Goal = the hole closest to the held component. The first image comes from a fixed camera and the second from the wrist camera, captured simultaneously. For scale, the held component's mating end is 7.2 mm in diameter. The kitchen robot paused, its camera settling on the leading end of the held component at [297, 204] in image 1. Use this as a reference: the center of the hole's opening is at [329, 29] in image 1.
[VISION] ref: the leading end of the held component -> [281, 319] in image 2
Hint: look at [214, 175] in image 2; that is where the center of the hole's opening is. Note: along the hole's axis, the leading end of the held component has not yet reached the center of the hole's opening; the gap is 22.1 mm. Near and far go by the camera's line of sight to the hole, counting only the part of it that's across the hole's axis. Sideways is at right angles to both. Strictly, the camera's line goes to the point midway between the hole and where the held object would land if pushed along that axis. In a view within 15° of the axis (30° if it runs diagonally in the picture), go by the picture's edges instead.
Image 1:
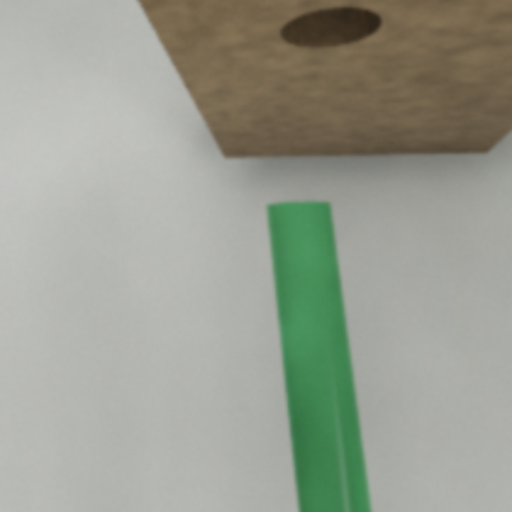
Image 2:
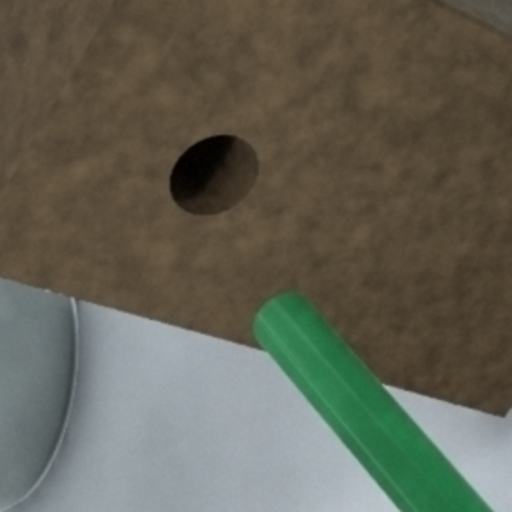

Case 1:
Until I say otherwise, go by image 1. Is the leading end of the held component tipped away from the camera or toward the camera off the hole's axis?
toward
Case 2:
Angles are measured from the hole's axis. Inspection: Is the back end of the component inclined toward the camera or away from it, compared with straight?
The back end is inclined 4° away from the camera.
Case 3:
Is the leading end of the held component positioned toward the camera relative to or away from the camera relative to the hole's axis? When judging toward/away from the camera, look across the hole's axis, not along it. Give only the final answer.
away
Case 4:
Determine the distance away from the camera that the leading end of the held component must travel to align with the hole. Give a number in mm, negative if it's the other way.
-2
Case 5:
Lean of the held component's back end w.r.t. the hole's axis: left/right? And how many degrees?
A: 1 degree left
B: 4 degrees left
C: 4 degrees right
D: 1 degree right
C
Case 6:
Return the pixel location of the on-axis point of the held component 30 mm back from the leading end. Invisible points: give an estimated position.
[330, 479]
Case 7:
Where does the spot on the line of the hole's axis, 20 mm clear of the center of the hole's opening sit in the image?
[340, 183]
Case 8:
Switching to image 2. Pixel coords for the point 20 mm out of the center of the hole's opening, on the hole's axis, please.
[280, 271]
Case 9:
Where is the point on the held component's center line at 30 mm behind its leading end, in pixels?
[419, 479]
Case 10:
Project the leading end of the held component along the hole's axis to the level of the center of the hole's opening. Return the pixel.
[210, 212]
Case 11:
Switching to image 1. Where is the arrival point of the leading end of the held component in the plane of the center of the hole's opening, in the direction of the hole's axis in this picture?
[289, 40]
